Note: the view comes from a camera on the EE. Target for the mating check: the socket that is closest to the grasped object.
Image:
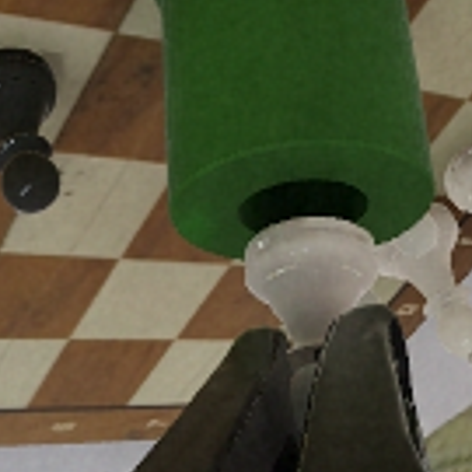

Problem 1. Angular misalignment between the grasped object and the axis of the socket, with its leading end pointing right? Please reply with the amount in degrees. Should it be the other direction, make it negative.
1
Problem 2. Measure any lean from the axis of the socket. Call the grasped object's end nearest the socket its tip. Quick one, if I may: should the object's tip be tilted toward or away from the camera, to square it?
Toward
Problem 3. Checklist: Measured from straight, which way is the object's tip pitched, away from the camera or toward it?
The tip is pitched 6° away from the camera.
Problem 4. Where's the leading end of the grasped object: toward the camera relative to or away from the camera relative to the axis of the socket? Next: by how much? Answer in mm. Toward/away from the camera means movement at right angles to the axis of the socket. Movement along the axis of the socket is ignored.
toward, 4 mm
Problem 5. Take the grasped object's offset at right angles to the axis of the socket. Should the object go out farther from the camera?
Yes
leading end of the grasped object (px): (309,249)
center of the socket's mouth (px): (303,210)
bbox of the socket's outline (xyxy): [237, 179, 368, 237]
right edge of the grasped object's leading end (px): (375,243)
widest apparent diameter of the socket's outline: 131 px
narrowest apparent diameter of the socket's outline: 57 px
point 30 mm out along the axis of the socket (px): (326,441)
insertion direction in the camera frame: [-0.09, -0.91, 0.41]
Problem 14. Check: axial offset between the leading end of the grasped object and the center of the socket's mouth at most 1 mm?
no
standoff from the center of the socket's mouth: 7 mm
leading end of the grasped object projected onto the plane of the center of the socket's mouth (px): (304,195)
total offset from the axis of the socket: 4 mm
